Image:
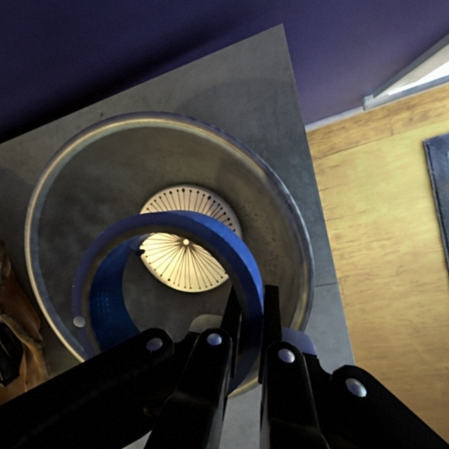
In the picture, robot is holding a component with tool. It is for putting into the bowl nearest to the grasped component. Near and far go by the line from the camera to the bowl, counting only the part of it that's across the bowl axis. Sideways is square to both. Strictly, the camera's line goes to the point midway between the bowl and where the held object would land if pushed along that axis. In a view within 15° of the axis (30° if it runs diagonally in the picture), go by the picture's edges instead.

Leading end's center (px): (181, 291)
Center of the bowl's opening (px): (151, 277)
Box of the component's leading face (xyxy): [109, 210, 262, 369]
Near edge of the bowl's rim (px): (253, 165)
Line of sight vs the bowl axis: 40 deg
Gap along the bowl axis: 9.1 mm
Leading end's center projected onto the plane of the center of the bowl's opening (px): (186, 283)

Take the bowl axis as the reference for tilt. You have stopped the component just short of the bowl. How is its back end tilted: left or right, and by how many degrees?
Left, 4°

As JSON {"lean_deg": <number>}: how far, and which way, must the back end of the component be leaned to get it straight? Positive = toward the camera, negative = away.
{"lean_deg": -5}
